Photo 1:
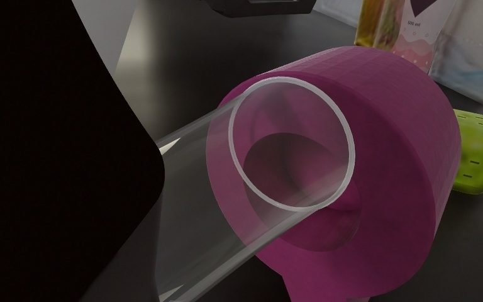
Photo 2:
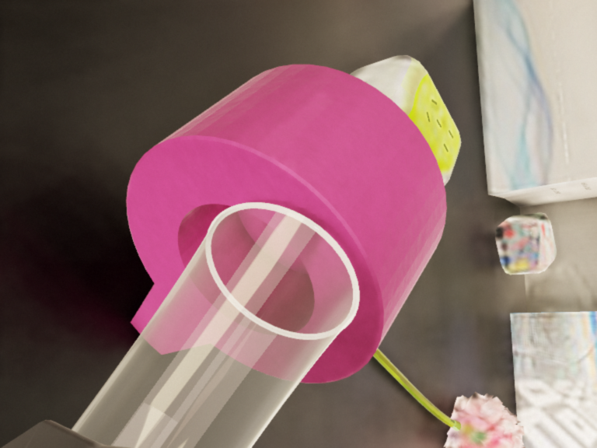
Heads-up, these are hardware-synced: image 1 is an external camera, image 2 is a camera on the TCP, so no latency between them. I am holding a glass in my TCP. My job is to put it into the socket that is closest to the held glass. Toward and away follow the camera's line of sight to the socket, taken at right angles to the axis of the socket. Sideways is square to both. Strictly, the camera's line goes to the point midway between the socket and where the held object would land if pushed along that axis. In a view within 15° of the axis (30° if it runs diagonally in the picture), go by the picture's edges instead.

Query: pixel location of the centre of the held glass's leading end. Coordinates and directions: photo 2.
(280, 273)

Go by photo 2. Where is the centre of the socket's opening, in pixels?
(243, 273)

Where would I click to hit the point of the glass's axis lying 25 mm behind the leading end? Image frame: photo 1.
(243, 173)

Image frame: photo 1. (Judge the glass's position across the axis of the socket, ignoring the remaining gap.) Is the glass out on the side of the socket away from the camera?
No

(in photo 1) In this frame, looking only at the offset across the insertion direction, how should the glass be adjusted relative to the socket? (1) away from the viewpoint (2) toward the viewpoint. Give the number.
1

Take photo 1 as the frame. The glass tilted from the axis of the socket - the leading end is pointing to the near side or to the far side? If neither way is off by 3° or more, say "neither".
far side

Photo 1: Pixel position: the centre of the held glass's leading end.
(285, 147)

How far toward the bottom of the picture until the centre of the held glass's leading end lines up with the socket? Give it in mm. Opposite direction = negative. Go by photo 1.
15.5

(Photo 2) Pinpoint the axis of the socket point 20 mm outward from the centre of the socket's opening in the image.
(205, 313)

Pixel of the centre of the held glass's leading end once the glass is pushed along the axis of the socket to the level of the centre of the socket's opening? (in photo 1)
(296, 139)

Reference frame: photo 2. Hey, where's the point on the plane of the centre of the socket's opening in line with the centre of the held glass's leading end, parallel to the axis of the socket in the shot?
(293, 257)

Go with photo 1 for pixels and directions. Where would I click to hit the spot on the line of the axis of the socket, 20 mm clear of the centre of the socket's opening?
(266, 221)

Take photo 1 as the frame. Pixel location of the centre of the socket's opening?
(295, 194)
